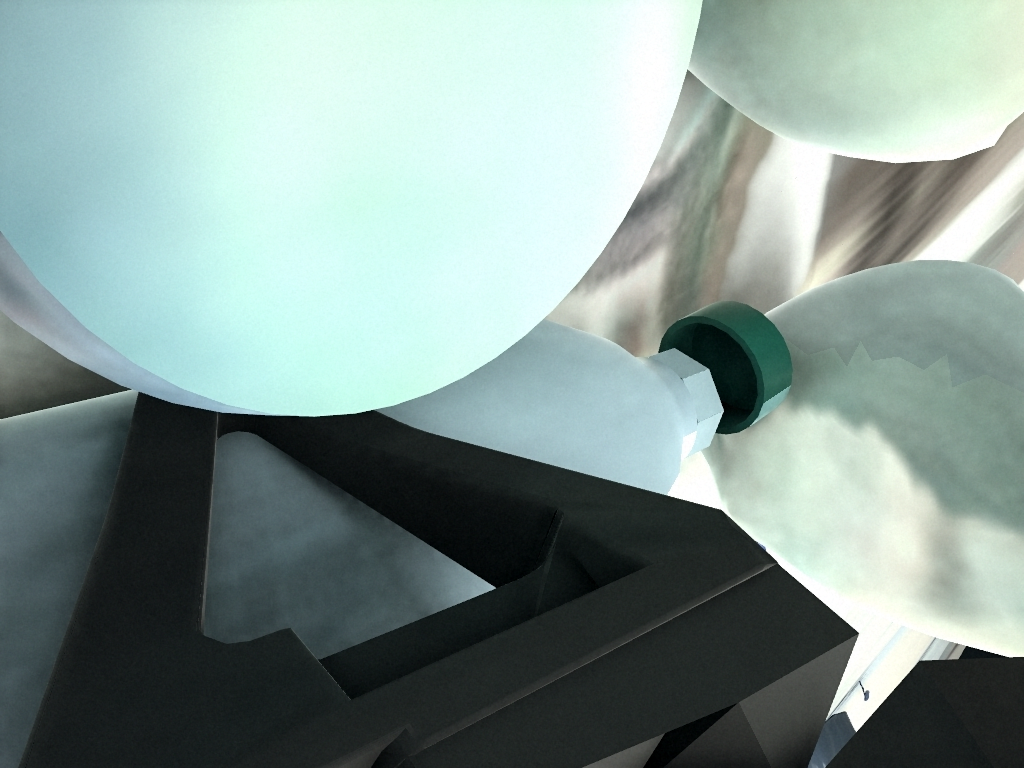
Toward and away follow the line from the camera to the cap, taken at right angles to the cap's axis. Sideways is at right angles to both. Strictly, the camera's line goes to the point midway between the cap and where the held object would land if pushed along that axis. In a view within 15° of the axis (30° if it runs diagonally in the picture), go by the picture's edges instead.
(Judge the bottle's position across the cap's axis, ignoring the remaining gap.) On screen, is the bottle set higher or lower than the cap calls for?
lower

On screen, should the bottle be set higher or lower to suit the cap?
higher

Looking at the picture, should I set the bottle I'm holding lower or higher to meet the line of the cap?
higher

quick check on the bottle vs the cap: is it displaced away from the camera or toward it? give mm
away from the camera, 3.2 mm

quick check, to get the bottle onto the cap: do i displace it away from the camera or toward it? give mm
toward the camera, 3.2 mm

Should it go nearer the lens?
Yes

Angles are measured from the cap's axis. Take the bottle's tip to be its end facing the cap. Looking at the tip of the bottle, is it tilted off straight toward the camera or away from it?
Away

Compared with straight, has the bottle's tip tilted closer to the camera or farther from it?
Farther from the camera.

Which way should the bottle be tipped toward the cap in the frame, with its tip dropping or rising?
rising

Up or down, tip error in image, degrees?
Down 5°
